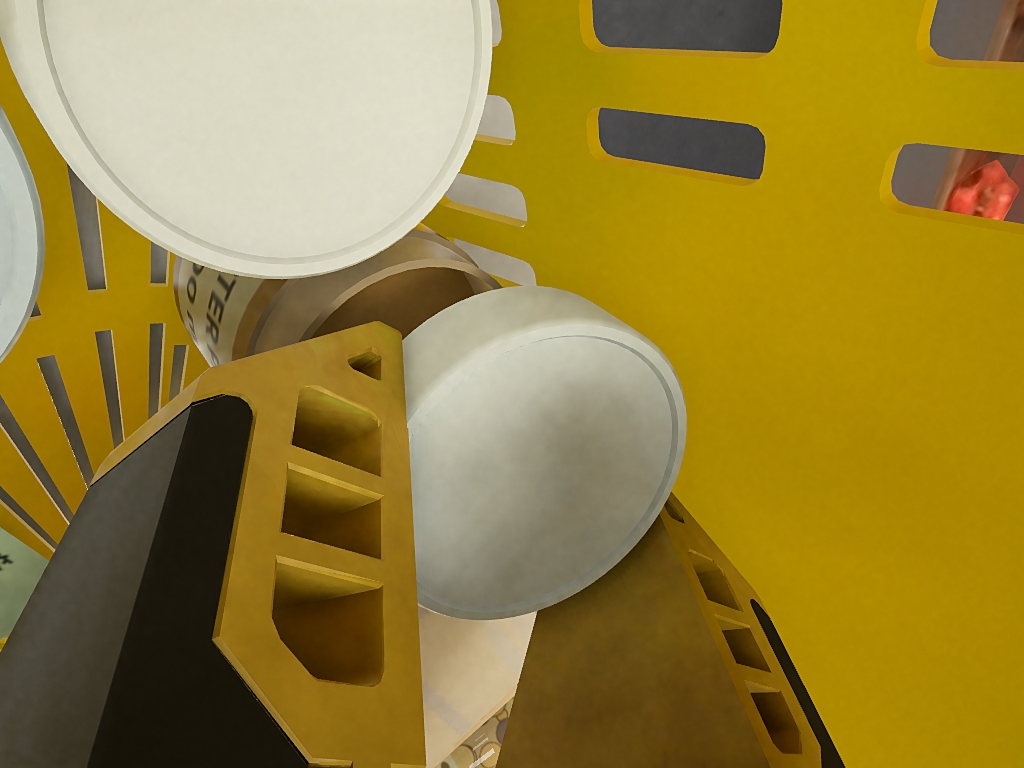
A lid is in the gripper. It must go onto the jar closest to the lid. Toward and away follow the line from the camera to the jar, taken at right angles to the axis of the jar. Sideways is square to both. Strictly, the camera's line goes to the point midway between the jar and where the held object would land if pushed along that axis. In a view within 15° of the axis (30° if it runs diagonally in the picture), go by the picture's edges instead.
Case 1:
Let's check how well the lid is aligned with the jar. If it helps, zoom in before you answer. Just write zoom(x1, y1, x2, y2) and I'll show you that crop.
zoom(80, 30, 710, 660)
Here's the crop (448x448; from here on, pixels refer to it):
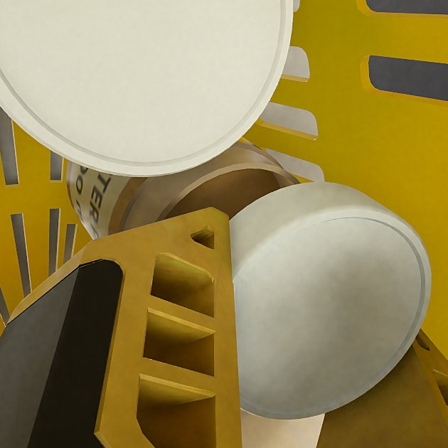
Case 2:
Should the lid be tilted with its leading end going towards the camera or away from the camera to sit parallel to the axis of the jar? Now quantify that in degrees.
12° towards
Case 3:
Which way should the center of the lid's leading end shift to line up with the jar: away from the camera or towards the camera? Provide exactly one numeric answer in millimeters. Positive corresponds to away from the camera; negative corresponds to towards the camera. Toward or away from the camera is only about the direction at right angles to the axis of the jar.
-9.5
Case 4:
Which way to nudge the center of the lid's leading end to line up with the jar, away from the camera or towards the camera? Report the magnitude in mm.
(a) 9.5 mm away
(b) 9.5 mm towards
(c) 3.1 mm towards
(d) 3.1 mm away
b
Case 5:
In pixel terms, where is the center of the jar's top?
(236, 256)
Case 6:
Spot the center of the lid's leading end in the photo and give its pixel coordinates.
(302, 289)
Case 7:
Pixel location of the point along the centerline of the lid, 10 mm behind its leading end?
(320, 311)
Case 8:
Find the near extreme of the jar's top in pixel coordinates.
(171, 199)
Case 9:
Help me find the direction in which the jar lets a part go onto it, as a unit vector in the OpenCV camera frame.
[-0.60, -0.47, 0.65]
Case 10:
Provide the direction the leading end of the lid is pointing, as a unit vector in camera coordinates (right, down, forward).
[-0.42, -0.43, 0.80]
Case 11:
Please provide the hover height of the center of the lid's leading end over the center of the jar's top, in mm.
14.7
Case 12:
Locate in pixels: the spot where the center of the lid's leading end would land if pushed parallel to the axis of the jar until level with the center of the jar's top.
(269, 260)
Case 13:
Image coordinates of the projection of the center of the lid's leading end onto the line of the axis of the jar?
(268, 287)
